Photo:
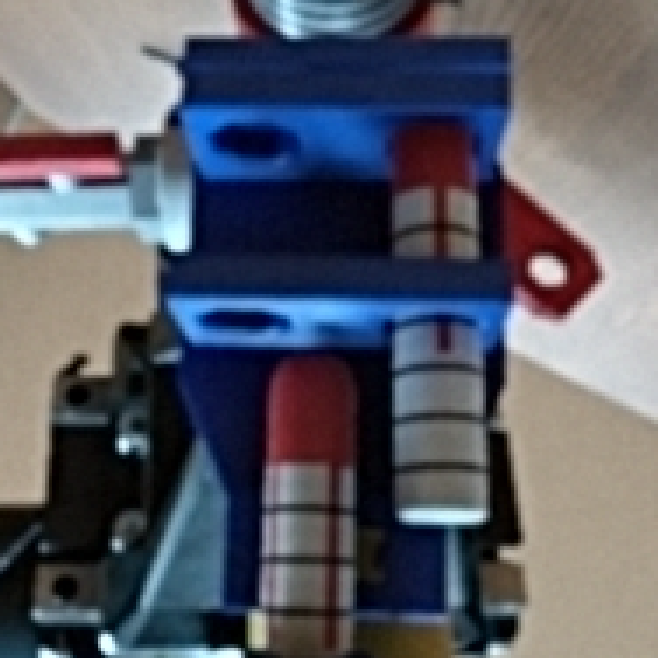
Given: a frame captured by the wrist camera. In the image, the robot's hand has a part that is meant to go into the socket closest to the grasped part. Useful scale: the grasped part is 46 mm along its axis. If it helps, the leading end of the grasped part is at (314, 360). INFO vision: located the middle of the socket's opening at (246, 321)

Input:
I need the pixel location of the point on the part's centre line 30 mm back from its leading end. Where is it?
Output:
(306, 648)

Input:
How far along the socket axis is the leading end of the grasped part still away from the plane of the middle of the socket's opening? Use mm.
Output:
4 mm

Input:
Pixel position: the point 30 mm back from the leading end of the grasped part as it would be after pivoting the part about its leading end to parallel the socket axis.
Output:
(308, 648)

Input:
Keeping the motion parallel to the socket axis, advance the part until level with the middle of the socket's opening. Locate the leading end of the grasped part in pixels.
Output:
(314, 328)

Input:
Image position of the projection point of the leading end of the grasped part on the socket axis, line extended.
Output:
(245, 353)

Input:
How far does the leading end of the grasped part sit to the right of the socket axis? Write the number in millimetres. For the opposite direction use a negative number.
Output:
7

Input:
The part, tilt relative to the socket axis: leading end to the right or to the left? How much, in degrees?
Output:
0 degrees

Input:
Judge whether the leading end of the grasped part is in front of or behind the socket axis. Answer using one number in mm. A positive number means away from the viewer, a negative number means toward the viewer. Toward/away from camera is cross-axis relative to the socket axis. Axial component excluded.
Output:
2
